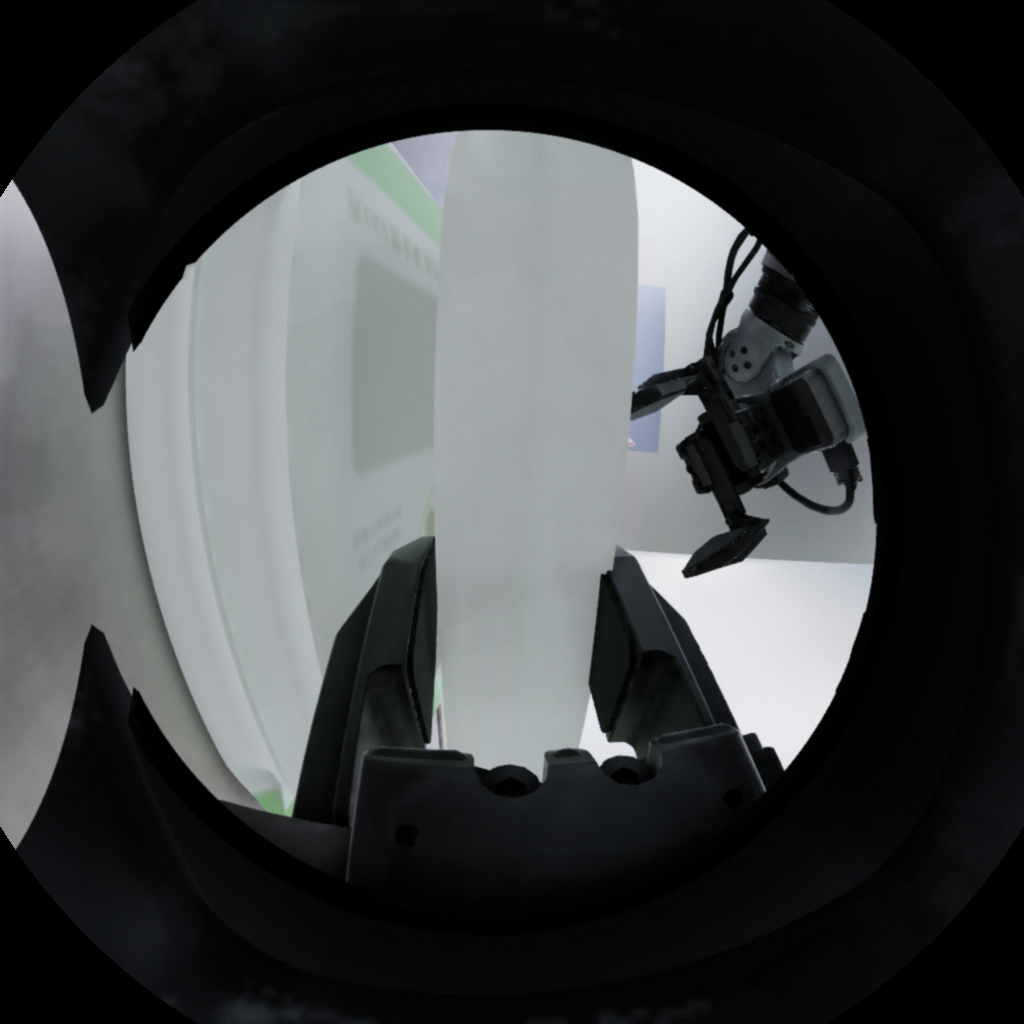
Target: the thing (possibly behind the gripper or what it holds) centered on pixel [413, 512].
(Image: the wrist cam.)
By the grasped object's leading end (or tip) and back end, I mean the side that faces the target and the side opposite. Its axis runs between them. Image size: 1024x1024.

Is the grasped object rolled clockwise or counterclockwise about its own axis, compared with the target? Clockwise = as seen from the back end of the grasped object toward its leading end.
Counterclockwise

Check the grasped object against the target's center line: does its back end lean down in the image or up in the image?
Up

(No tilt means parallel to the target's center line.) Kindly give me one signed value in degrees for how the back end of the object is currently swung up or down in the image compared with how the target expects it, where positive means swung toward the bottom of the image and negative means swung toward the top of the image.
-3.6°

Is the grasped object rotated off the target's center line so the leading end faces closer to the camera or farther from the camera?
Closer

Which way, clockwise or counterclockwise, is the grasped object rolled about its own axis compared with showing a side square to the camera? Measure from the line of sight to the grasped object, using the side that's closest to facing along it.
Counterclockwise

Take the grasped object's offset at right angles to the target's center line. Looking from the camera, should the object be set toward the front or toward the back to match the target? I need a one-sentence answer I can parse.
It should be set toward the back.
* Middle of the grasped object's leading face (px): [453, 517]
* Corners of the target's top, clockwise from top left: [305, 171], [466, 298], [463, 632], [369, 824]
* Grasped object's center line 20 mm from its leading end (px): [511, 517]
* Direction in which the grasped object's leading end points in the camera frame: [-1.00, -0.01, -0.09]
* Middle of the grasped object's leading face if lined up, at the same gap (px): [455, 516]
